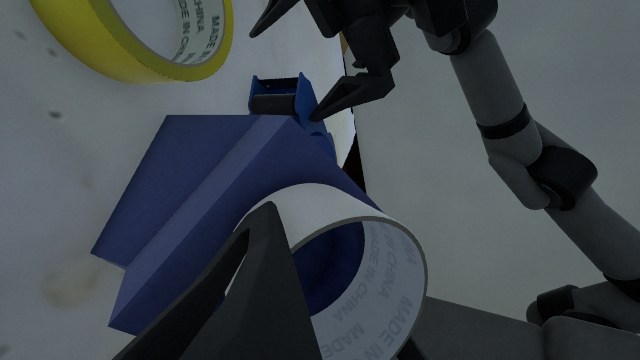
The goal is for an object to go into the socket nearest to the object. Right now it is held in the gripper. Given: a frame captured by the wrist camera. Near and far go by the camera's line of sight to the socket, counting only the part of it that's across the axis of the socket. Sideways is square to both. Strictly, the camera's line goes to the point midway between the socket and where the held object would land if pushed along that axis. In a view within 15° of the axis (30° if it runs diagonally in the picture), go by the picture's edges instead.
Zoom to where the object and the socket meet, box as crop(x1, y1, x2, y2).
crop(120, 30, 450, 360)
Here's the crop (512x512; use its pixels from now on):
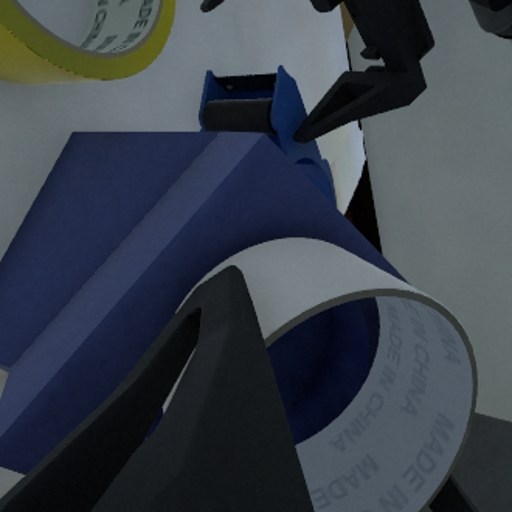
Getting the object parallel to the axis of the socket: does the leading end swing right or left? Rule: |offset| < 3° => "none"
none
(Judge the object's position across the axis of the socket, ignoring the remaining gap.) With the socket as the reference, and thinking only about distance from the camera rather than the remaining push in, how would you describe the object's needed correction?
Further from the camera
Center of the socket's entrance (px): (269, 379)
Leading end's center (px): (284, 353)
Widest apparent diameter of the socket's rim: 253 px
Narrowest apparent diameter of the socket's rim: 195 px
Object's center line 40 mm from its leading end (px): (343, 430)
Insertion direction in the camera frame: [-0.45, -0.22, 0.87]
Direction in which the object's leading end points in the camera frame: [-0.42, -0.23, 0.87]
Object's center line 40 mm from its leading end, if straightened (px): (347, 426)
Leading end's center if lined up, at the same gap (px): (272, 384)
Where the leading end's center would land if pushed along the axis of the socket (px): (280, 349)
